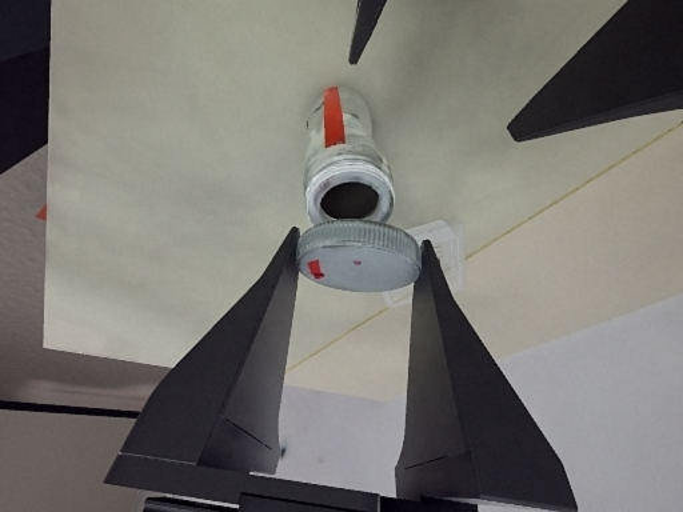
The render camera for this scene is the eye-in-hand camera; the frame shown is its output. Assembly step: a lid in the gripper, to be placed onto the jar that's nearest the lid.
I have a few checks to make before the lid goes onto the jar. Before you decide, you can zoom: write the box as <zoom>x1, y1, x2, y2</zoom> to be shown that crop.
<zoom>270, 100, 480, 310</zoom>
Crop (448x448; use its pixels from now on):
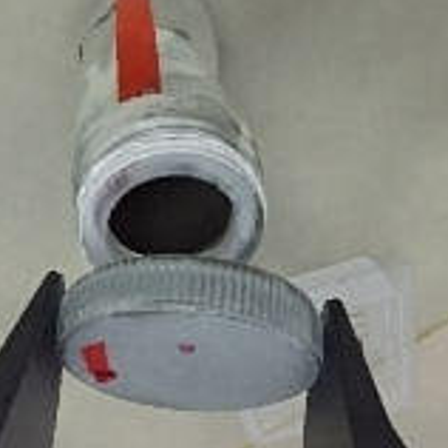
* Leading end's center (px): (188, 323)
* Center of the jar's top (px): (172, 235)
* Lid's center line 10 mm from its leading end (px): (185, 369)
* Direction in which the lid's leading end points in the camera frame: [0.10, -0.90, 0.43]
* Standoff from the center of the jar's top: 29 mm
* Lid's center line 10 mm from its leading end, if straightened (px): (194, 361)
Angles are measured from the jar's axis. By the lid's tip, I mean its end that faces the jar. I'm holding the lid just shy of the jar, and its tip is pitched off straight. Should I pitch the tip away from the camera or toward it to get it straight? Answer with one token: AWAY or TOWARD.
AWAY
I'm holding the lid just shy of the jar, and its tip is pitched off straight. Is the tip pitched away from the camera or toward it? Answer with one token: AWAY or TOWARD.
TOWARD
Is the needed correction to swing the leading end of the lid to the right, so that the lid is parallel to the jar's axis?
No
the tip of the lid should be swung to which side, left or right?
left
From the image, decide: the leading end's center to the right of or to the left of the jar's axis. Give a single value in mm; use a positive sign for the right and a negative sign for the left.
1
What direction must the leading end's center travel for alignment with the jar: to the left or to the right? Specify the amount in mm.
1 mm left
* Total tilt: 19 degrees
